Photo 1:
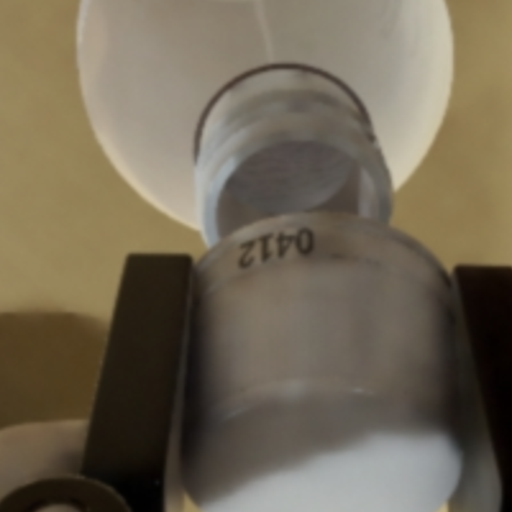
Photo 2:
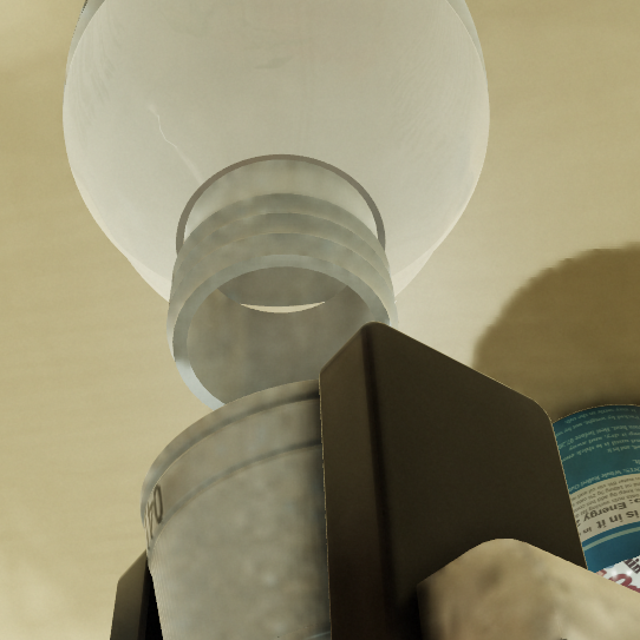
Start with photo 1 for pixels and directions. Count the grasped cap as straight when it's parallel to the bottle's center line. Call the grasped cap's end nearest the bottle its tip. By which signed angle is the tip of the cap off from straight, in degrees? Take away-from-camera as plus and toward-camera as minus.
-13°

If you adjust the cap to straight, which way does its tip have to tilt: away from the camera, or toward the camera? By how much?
Away from the camera, 13 degrees

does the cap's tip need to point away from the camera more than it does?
yes

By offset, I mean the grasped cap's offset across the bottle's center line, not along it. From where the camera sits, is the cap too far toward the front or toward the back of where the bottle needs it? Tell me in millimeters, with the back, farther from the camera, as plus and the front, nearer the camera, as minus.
+2 mm

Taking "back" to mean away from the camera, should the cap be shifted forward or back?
forward

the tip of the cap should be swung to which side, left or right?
left
